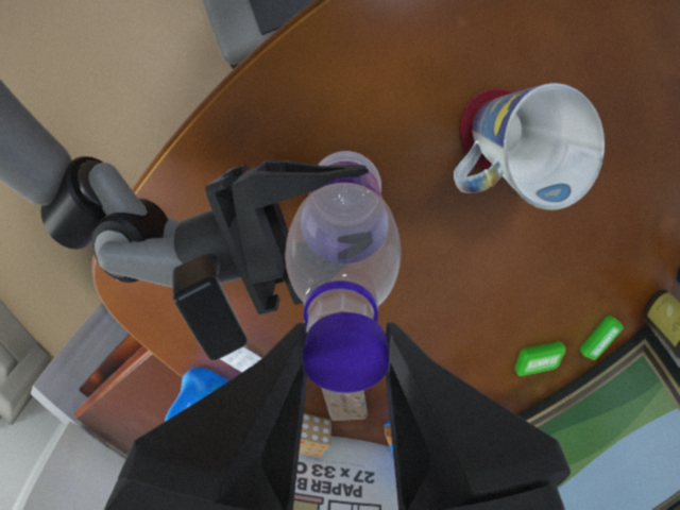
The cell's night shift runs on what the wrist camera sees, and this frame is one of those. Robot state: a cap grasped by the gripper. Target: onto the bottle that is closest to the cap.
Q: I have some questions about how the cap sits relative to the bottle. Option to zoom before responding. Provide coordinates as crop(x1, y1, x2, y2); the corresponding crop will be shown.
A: crop(280, 270, 420, 410)
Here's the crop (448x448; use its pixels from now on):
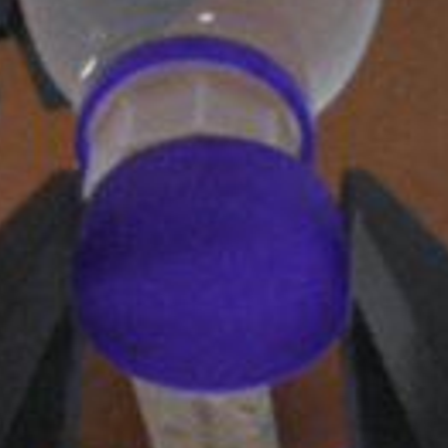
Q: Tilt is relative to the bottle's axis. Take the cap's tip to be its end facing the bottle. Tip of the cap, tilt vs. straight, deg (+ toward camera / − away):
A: -2°
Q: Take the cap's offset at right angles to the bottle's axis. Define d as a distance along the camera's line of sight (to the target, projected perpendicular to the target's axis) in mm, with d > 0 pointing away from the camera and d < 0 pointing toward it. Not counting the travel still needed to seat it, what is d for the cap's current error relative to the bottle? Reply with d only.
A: 2.7
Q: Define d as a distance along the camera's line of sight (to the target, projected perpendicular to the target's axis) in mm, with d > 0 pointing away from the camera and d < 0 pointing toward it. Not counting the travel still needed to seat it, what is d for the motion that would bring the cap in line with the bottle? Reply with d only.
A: -2.7
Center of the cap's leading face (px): (211, 239)
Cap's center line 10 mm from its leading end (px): (211, 300)
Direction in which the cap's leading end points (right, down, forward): [0.01, -0.43, 0.90]
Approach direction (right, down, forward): [0.03, -0.47, 0.88]
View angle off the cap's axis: 41°
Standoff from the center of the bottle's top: 2.6 mm
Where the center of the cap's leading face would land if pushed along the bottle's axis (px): (211, 223)
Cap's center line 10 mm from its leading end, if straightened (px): (209, 303)
